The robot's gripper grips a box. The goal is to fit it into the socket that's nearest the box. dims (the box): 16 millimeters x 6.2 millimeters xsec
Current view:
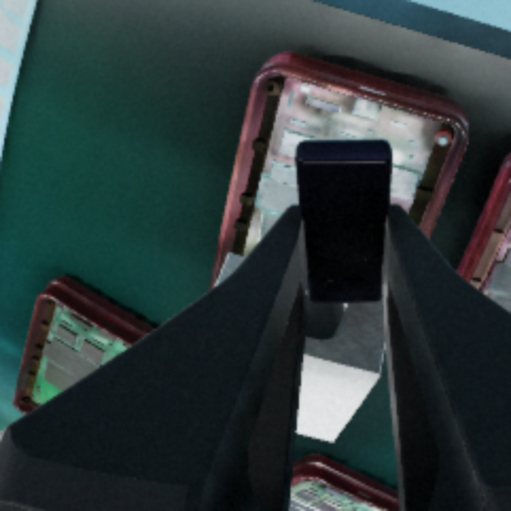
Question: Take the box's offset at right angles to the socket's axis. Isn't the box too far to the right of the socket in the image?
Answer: Yes
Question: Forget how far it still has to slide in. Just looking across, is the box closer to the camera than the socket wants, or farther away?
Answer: farther away
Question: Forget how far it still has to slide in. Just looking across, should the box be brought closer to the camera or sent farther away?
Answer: closer
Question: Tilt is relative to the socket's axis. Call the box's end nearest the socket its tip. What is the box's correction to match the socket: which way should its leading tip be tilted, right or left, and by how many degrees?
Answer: Left, 12 degrees
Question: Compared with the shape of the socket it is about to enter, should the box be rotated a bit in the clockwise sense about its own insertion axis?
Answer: Yes
